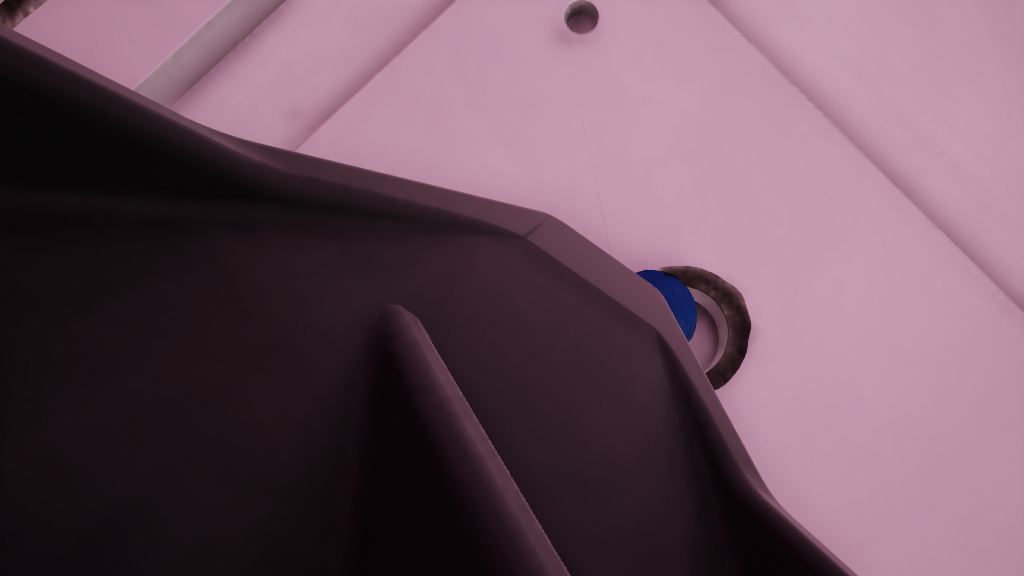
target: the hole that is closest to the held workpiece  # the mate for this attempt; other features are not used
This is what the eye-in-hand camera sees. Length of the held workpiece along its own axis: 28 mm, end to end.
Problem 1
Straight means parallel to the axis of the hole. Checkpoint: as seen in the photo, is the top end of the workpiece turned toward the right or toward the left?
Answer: left
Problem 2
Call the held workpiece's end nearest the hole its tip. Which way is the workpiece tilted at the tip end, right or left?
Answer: Right
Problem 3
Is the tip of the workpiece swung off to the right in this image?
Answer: Yes.
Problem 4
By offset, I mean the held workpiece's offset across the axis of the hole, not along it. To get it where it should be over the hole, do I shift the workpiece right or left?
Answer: right
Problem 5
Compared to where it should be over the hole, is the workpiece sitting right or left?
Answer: left
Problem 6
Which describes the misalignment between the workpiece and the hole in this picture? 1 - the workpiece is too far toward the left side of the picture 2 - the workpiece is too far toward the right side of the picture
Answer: 1
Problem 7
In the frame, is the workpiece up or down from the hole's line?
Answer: It's up from the line in the frame.
